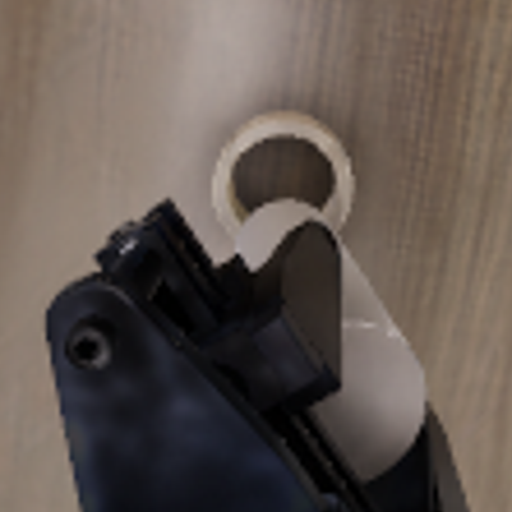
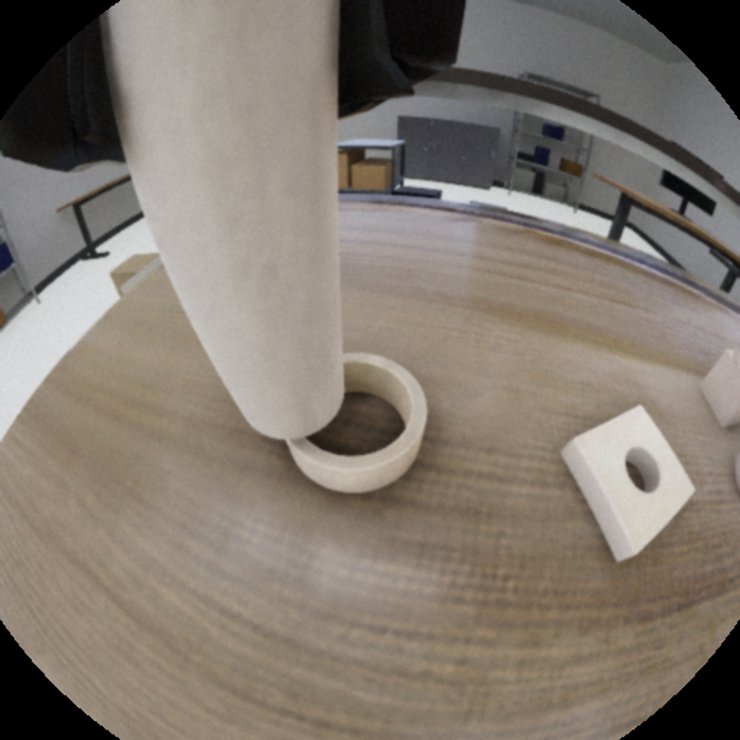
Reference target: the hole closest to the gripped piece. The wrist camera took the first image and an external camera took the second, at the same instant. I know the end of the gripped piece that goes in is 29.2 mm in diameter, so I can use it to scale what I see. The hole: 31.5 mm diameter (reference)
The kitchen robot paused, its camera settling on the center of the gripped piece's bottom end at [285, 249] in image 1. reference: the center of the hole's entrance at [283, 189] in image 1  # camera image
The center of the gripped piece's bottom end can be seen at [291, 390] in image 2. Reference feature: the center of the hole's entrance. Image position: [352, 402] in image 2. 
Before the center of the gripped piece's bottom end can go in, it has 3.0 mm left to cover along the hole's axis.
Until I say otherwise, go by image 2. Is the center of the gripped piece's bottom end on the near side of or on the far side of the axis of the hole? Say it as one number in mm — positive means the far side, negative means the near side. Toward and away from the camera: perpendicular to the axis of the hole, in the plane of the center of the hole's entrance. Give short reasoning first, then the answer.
Image 2: leading end at [291, 390], hole at [352, 402]
Image 1: leading end at [285, 249], hole at [283, 189]
Let g be the gap along the axis, d the offset away from image 2's camera, and s the offset to the right in image 2
s ≈ -16.0 mm
In image 2 it looks 4.0 mm out along the axis: 0.61 g + 0.78 d + 0.12 s = 4.0
In image 1 it looks 1.5 mm across the axis (right is positive): -0.92 d - 0.39 s = 1.5
Solving: g = 3.1 mm, d = 5.2 mm
Final answer: 5.2
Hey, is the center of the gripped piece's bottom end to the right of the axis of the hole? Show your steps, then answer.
Leading end at [291, 390], hole at [352, 402]
Gap along the axis ≈ 3.0 mm
Pushed straight in, it lands at [293, 397]
Its miss has a component of 57.8 px left
Scale that way ≈ 3.62 px/mm
Offset = 57.8 / 3.62 = 16.0 mm
Final answer: No
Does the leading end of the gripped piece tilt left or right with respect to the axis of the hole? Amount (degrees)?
0 deg
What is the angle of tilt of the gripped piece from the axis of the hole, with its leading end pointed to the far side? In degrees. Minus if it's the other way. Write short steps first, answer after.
If it were straight, the gripped piece would be seen about 42° from end-on
It's seen about 34° from end-on
Its tail end leans 42 - 34 = 8° to the near side, so its leading end points to the far side
Final answer: 8
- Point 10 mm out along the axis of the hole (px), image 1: [282, 199]
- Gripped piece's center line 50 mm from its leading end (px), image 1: [310, 316]
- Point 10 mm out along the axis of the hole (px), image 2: [350, 377]
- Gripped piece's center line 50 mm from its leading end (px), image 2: [247, 217]
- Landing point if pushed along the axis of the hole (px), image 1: [285, 246]
